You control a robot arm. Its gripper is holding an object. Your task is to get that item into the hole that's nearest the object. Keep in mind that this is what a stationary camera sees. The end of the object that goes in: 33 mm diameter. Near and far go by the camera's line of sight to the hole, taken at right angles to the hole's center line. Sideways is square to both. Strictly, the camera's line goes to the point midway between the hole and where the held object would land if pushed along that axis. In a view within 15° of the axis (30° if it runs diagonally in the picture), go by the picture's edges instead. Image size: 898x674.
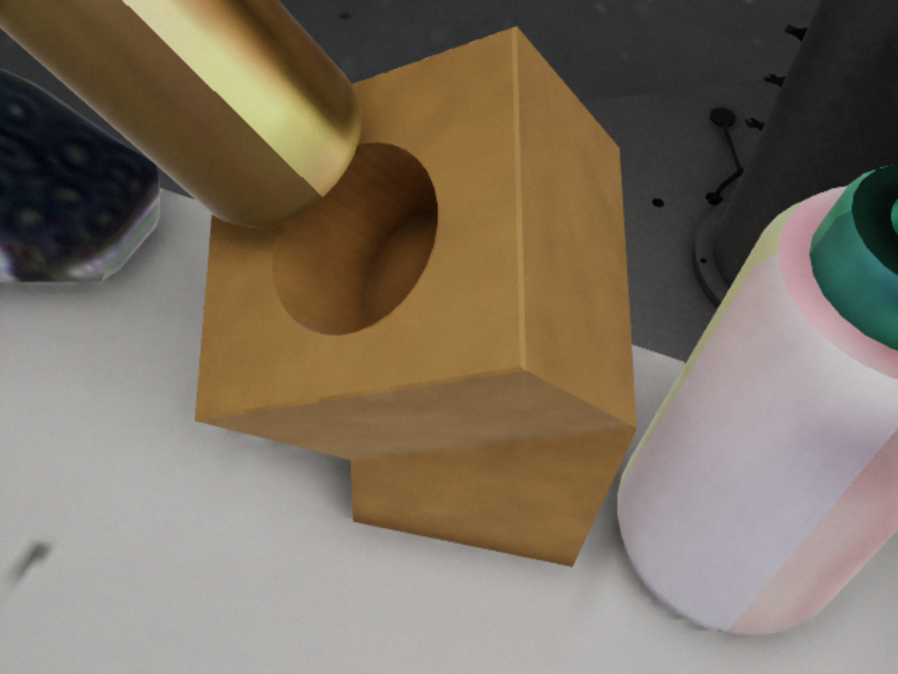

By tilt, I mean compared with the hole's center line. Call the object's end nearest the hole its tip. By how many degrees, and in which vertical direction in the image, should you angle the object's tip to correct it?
10.4° up
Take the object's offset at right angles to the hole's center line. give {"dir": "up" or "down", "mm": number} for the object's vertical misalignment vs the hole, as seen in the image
{"dir": "up", "mm": 6.6}
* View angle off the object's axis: 52.1°
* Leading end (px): [284, 151]
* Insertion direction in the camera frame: [0.51, 0.26, 0.82]
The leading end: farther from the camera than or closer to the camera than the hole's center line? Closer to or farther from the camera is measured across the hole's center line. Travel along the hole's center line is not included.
Farther
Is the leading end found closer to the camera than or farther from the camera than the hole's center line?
Farther
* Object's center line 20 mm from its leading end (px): [212, 77]
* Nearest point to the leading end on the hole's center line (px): [330, 225]
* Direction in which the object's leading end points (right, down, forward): [0.43, 0.42, 0.80]
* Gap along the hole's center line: 5.5 mm
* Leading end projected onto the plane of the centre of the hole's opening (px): [304, 163]
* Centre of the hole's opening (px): [350, 236]
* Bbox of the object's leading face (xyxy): [210, 76, 363, 230]
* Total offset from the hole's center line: 19.9 mm
